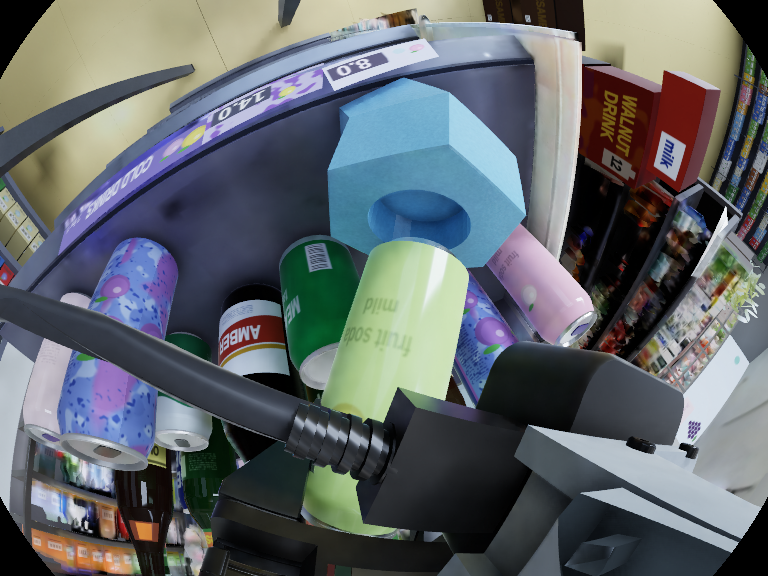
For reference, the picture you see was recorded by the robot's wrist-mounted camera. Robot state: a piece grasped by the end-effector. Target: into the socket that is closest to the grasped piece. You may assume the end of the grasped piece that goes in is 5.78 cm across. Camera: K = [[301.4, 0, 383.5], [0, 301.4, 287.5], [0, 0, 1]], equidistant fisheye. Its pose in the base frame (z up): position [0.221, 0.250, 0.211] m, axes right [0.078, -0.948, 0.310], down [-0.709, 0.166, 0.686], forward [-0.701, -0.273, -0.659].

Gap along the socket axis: 16.0 mm
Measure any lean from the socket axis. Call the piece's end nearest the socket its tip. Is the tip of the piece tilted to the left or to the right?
The tip is tilted to the right.
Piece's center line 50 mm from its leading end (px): (399, 341)
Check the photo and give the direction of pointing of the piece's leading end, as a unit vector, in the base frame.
[0.36, -0.50, -0.78]
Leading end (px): (420, 259)
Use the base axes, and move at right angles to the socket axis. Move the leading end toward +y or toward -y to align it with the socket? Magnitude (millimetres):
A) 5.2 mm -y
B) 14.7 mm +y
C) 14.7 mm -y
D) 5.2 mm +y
D
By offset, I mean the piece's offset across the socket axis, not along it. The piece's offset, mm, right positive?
3.2 mm
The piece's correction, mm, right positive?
-3.2 mm
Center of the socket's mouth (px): (418, 225)
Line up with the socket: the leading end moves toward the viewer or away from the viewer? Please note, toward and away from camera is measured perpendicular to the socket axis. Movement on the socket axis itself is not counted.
Toward
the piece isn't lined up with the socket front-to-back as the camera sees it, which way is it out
back, away from the camera
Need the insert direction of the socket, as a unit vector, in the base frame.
[0.36, -0.40, -0.84]
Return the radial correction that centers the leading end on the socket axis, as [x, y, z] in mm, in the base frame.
[9.8, 5.2, 1.7]
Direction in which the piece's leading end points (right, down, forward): [0.26, -0.88, 0.40]
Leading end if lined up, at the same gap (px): (416, 248)
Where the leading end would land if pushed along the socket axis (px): (423, 236)
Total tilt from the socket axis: 7 degrees
